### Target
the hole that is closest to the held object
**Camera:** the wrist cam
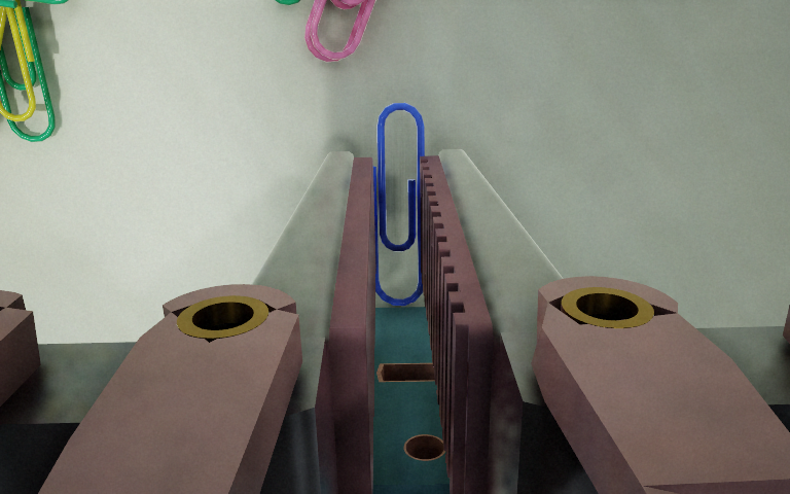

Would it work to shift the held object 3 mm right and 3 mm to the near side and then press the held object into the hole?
No. Swing the held object's rear end 3° to the near side, pivoting on its leading end. Twist it 9° counterclockwise, as seen from its rear end. Then make that move, and guide it straight in.
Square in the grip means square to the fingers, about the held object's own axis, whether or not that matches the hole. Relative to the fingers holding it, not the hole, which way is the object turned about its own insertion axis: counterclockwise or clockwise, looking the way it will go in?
Clockwise
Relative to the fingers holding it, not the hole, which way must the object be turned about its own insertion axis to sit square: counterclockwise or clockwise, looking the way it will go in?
Counterclockwise
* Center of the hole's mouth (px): (420, 372)
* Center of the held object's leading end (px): (398, 305)
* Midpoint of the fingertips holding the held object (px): (397, 217)
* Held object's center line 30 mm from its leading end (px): (395, 126)
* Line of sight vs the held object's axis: 69°
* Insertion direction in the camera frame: [0.02, 0.94, 0.34]
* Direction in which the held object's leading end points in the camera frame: [0.02, 0.96, 0.28]
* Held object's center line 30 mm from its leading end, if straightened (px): (395, 127)
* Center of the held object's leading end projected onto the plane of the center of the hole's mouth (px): (400, 364)
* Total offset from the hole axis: 4 mm
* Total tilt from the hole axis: 3°
